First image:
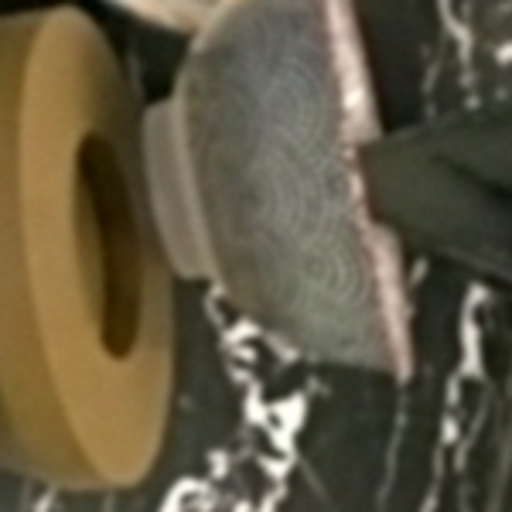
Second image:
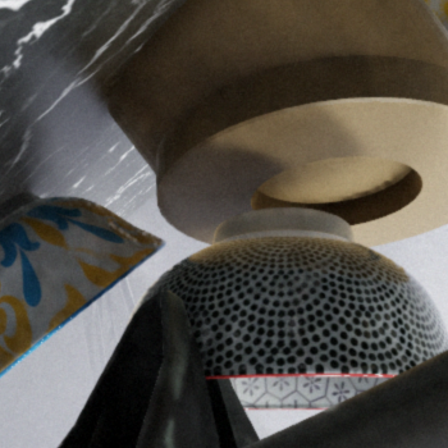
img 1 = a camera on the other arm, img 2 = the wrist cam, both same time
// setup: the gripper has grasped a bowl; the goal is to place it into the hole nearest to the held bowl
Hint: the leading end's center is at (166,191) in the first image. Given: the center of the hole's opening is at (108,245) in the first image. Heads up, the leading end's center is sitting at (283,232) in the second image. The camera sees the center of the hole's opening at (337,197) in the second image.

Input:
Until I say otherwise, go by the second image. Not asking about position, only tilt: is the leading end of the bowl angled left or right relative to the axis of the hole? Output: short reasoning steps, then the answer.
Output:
Leading end at (283,232)
50 mm back along its center line: (285,374)
If it were straight, that would be at (297,374)
The difference has a component of 11.5 px left
At about 3.01 px/mm, that's 11.5 / 3.01 = 3.8 mm
Its back end leans asin(3.8 / 50) = 4° that way, so its leading end points right
Final answer: right

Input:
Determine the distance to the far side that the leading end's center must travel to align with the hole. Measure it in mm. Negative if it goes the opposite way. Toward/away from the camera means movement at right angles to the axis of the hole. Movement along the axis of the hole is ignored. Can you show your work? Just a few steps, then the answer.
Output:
The second image: leading end at (283,232), hole at (337,197)
The first image: leading end at (166,191), hole at (108,245)
Let g be the gap along the axis, d the offset away from the second image's camera, and s the offset to the right in the second image
s ≈ -20.8 mm
In the second image it looks 9.9 mm out along the axis: 0.92 g + 0.39 d + 0.02 s = 9.9
In the first image it looks 18.2 mm out along the axis: 0.96 g - 0.23 d - 0.17 s = 18.2
Solving: g = 13.8 mm, d = -6.1 mm
Final answer: 6.1
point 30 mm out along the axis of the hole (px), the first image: (215,233)
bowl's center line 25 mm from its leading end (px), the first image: (254,176)
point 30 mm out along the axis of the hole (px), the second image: (347,274)
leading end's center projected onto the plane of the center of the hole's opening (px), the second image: (279,196)
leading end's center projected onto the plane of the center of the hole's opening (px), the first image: (119,197)
